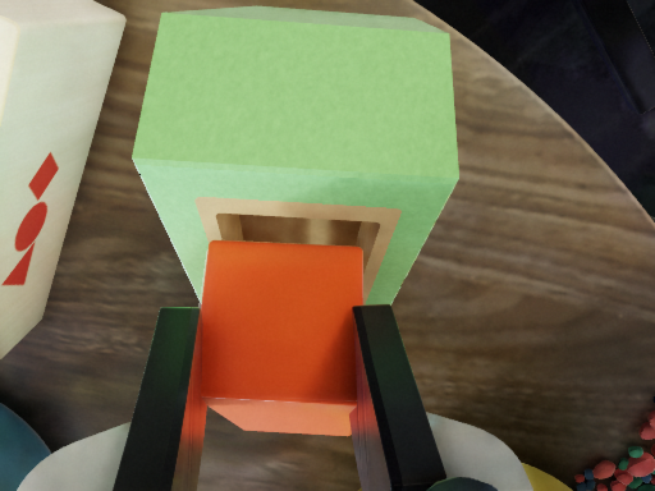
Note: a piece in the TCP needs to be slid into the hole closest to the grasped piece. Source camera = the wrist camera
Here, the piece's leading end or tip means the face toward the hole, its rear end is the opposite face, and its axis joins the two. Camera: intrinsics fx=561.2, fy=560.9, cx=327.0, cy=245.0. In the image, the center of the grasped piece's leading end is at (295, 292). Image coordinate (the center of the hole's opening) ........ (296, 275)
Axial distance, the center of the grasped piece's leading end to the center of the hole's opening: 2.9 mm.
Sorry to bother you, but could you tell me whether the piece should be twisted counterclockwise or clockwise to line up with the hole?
Clockwise
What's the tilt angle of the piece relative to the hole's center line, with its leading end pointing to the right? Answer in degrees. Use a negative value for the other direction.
1
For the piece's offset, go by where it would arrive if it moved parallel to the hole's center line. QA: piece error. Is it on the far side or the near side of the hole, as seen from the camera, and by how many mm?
Far side, 3.6 mm
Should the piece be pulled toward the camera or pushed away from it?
pulled
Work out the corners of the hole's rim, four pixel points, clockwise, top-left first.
(214, 212), (381, 222), (349, 316), (241, 310)
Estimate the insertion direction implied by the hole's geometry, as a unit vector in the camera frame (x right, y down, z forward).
[0.03, -0.91, 0.40]
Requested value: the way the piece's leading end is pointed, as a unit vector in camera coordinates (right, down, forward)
[0.05, -0.92, 0.40]
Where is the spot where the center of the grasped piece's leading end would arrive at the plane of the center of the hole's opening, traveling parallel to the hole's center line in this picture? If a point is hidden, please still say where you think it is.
(296, 281)
